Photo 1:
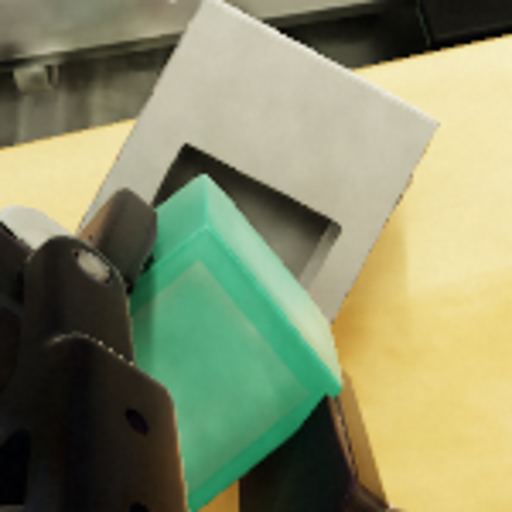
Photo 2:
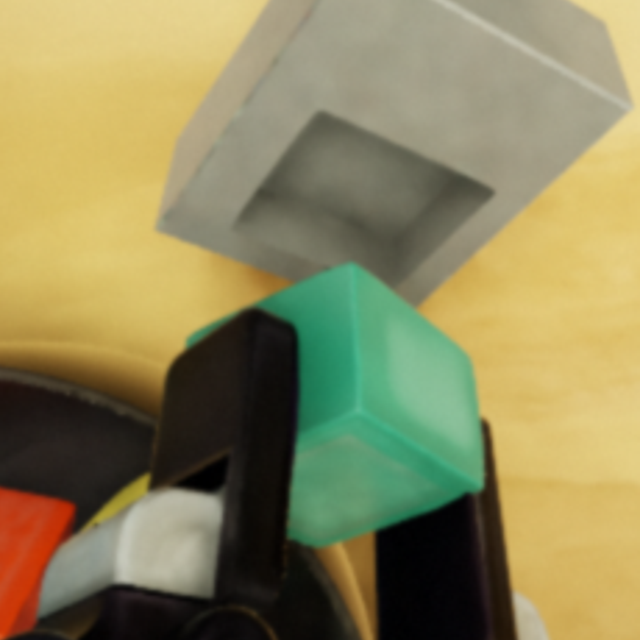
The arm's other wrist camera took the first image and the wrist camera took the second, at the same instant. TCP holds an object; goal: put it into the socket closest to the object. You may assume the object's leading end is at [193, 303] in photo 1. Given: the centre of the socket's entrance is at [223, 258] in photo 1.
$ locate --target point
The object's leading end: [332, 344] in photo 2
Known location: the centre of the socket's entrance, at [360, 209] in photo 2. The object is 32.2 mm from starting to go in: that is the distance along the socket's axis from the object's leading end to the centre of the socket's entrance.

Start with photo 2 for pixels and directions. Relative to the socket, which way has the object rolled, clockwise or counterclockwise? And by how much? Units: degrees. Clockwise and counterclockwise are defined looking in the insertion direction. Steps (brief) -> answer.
Across its leading end, its midline runs from [252, 377] to [419, 309]
Matched to the socket, that would run from [283, 390] to [388, 293]
So it's rolled about 23° clockwise
Answer: Clockwise, 23°
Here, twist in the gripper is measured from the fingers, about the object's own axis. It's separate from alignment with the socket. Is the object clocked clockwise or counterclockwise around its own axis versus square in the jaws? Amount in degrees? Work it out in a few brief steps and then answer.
Across its leading end, its midline runs from [252, 377] to [419, 309]
Square in the fingers, that would run from [265, 383] to [407, 301]
So it's rolled about 10° clockwise
Answer: Clockwise, 10°
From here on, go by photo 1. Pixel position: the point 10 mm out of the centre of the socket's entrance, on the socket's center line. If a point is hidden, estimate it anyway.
[221, 273]
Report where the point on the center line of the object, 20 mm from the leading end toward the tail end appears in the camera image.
[188, 357]
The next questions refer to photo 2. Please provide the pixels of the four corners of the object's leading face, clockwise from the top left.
[179, 332], [355, 254], [474, 355], [315, 415]
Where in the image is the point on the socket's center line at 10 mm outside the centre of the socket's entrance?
[359, 249]
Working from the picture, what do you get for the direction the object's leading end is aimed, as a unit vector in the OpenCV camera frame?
[-0.07, -0.71, 0.70]
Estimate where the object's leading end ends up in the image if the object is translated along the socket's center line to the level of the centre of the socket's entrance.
[338, 202]
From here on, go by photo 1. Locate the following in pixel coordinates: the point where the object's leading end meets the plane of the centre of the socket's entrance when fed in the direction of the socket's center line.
[204, 249]
